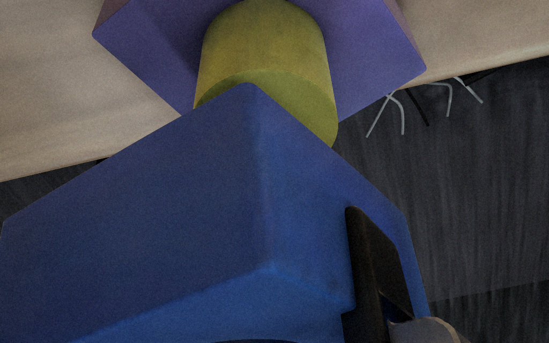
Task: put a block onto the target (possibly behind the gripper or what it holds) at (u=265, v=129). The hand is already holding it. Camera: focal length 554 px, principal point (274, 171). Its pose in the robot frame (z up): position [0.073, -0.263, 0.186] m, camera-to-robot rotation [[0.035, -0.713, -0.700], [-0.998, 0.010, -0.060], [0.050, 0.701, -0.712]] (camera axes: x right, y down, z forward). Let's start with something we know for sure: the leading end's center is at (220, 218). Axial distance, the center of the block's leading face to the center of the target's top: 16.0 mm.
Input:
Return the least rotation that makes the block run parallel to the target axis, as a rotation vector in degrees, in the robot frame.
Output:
[-4, 12, 0]
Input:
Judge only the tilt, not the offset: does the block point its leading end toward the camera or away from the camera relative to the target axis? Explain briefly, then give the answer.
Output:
Leading end at (220, 218)
30 mm back along its center line: (227, 331)
If it were straight, that would be at (217, 321)
The difference has a component of 13.7 px away from the camera
At about 2.28 px/mm, that's 13.7 / 2.28 = 6.0 mm
Its back end leans asin(6.0 / 30) = 12° that way, so its leading end points toward the camera
Answer: Toward
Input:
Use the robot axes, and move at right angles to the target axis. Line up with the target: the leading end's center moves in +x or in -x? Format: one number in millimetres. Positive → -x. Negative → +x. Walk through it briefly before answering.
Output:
Move right ≈ 12.2 mm, along [0.00, -1.00, 0.00]
Move away from the camera ≈ -16.8 mm, along [-1.00, 0.00, 0.00]
x: 12.2 × 0.0 + -16.8 × -1.0 = 16.8 mm
Answer: -16.8
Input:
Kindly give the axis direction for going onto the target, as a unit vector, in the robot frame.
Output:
[0.00, 0.00, -1.00]
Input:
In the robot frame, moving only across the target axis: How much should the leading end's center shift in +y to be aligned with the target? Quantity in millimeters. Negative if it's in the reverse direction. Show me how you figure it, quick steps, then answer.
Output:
Move right ≈ 12.2 mm, along [0.00, -1.00, 0.00]
Move away from the camera ≈ -16.8 mm, along [-1.00, 0.00, 0.00]
y: 12.2 × -1.0 + -16.8 × 0.0 = -12.2 mm
Answer: -12.2
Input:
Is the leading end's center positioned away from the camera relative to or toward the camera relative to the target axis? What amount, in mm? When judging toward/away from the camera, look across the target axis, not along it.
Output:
Away, 16.8 mm
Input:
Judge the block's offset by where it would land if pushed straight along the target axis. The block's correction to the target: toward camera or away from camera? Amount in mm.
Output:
Toward camera, 16.8 mm.
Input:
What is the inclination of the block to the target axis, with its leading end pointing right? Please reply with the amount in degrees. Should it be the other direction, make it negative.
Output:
-4
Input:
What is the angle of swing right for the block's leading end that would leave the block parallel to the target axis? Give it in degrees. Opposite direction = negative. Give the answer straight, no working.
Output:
4
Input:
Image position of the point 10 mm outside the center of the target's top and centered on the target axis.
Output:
(267, 155)
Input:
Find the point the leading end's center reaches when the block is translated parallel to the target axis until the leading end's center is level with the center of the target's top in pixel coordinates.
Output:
(221, 175)
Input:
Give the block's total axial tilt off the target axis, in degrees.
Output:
12 degrees
